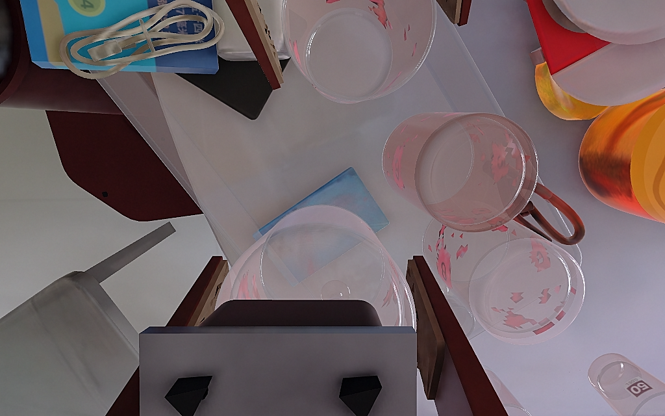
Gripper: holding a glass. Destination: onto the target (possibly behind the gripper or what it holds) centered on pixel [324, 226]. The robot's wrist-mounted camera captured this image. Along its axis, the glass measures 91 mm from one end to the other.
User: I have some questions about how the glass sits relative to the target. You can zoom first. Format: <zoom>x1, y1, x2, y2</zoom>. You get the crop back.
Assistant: <zoom>150, 100, 430, 380</zoom>
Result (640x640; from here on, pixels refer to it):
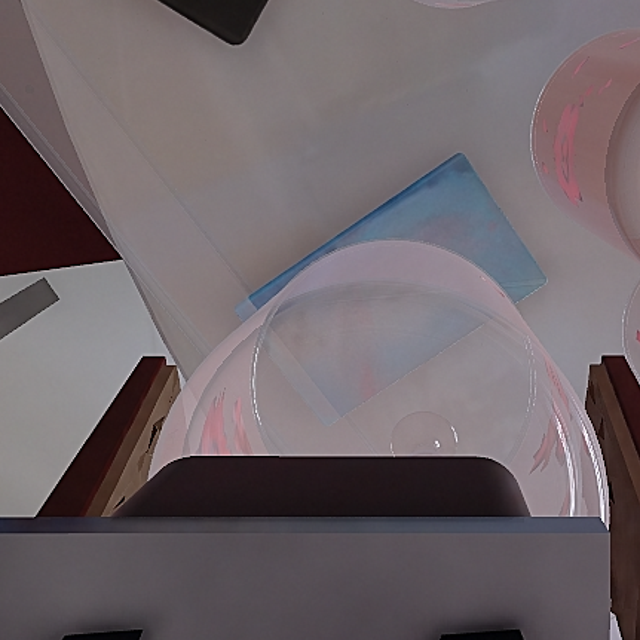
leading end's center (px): (393, 381)
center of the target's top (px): (399, 289)
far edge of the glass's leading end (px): (388, 524)
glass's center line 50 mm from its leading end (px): (387, 437)
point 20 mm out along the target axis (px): (398, 307)
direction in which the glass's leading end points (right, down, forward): [-0.01, -0.02, 1.00]
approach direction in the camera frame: [-0.02, -0.22, 0.98]
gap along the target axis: 78.1 mm
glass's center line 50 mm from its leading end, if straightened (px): (389, 491)
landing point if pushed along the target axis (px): (396, 290)
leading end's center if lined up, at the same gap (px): (397, 380)
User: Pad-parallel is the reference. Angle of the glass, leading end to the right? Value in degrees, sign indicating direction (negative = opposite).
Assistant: -0.6
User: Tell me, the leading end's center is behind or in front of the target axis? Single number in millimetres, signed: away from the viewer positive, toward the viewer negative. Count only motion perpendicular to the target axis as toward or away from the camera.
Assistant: 0.4
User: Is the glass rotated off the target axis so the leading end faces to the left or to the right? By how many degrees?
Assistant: right, 0.7°
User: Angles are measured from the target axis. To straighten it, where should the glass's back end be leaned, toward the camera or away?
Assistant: It should be leaned away from the camera.
